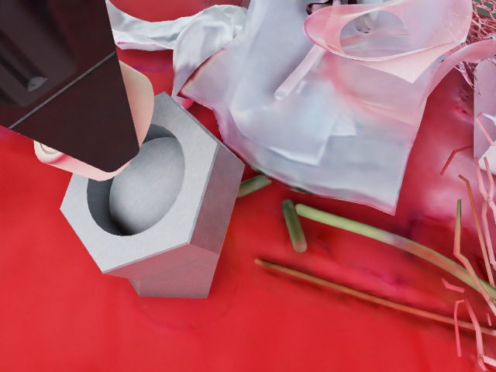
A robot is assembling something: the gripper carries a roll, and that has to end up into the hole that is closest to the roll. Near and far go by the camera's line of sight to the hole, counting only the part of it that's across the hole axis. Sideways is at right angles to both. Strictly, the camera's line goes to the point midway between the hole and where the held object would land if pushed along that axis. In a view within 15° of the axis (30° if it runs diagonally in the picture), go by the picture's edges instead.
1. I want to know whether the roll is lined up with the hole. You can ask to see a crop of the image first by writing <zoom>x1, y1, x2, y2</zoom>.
<zoom>0, 20, 290, 310</zoom>
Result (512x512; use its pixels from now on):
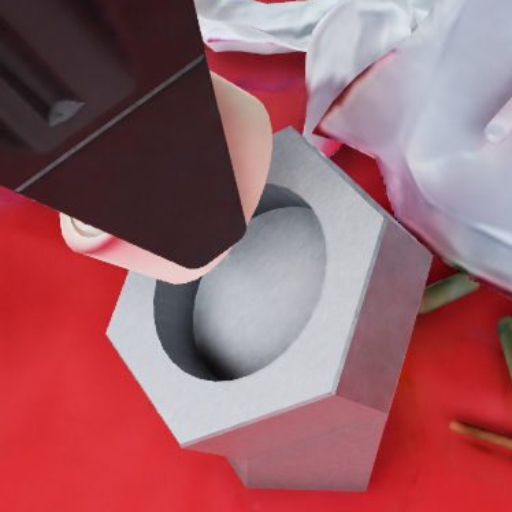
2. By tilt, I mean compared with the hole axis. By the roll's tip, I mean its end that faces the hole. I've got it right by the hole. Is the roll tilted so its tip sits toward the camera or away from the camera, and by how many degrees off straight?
Tip toward the camera, 13°
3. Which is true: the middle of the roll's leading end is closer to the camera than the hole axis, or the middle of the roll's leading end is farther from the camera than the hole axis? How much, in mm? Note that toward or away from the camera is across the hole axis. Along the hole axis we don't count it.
10.7 mm farther
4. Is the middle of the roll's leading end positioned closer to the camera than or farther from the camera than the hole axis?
farther
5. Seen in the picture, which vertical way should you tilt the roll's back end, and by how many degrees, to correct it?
Up, 7°
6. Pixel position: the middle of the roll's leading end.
[208, 188]
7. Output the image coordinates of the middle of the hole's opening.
[236, 279]
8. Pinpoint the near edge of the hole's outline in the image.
[309, 323]
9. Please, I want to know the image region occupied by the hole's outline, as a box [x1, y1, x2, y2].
[153, 183, 326, 381]
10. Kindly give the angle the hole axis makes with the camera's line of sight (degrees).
42
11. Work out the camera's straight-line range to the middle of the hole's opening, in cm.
14.8 cm
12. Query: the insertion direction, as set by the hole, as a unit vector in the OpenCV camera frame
[0.39, 0.29, 0.87]
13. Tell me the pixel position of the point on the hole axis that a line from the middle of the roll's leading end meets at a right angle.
[212, 267]
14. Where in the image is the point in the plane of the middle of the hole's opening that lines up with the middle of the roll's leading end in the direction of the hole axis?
[230, 202]
